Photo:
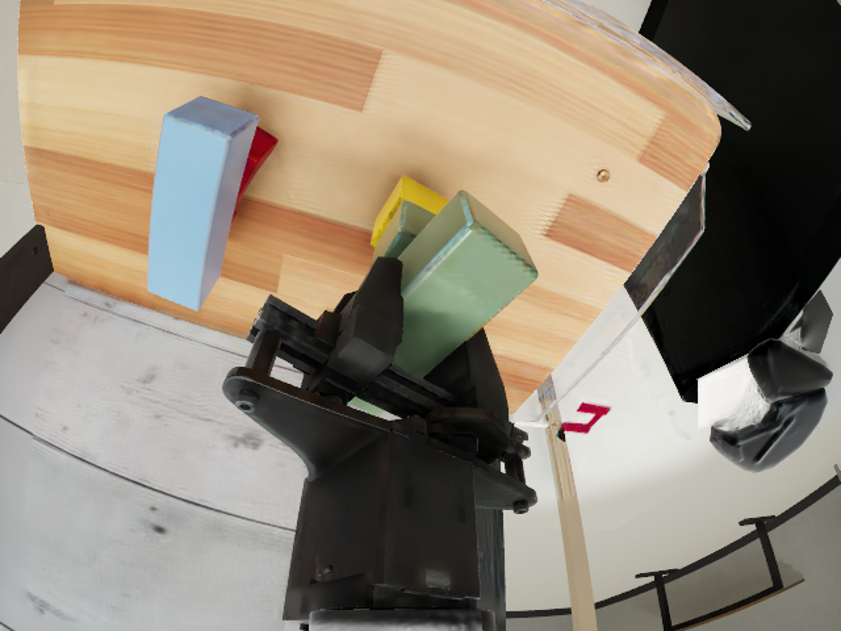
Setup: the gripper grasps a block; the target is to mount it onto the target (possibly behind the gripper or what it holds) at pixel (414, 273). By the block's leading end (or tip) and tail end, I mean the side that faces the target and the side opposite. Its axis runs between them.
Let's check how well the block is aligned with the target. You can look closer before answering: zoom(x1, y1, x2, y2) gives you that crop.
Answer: zoom(280, 120, 590, 430)
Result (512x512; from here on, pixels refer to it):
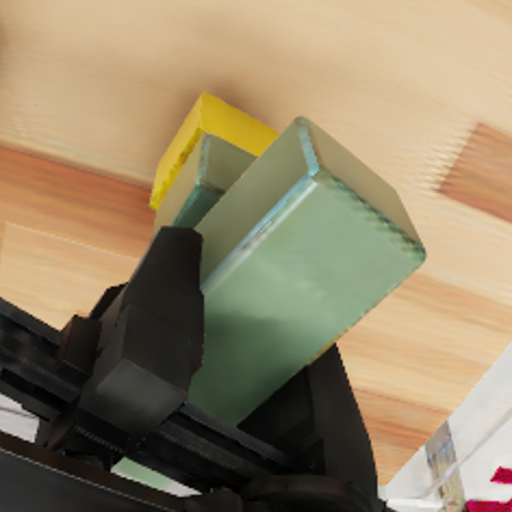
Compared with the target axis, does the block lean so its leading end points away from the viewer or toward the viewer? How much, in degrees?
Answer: 4° away
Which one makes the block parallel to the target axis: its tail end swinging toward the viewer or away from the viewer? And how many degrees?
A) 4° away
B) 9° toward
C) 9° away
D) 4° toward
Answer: A
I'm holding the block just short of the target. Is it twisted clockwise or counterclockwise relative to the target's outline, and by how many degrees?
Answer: Clockwise, 14 degrees.
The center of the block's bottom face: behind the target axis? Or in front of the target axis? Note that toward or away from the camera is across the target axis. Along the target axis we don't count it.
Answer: behind
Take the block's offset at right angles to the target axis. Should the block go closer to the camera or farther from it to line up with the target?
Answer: Closer
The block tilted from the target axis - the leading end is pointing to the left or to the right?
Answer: left
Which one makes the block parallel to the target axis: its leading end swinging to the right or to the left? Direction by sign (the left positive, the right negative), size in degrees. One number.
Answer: -3
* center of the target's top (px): [222, 254]
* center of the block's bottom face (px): [222, 283]
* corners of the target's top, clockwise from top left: [190, 182], [307, 231], [250, 317], [142, 276]
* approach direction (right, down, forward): [0.02, -0.66, 0.75]
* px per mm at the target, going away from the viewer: 3.4
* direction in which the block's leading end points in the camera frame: [-0.04, -0.61, 0.79]
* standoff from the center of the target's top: 6 mm
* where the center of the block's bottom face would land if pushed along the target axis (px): [223, 269]
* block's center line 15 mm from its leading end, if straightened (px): [220, 326]
